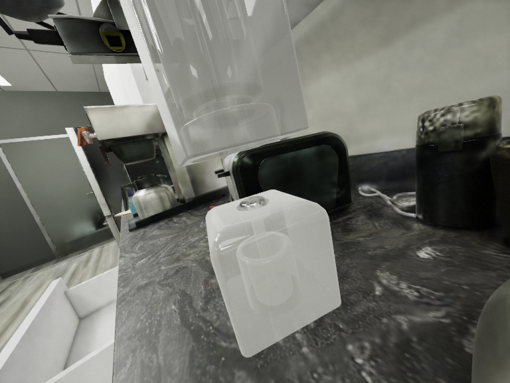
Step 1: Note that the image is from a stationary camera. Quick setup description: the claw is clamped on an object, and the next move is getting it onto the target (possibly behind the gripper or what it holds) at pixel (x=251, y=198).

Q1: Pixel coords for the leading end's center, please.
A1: [236, 150]
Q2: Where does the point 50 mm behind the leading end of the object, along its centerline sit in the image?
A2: [199, 21]
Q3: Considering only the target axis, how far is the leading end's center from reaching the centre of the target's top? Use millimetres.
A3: 22.3 mm
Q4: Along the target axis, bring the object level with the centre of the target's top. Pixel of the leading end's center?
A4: [248, 197]
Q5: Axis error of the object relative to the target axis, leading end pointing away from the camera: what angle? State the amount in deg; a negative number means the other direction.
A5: -1
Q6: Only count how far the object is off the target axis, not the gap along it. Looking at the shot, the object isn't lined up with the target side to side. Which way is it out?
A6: Left
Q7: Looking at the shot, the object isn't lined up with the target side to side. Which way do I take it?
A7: Right
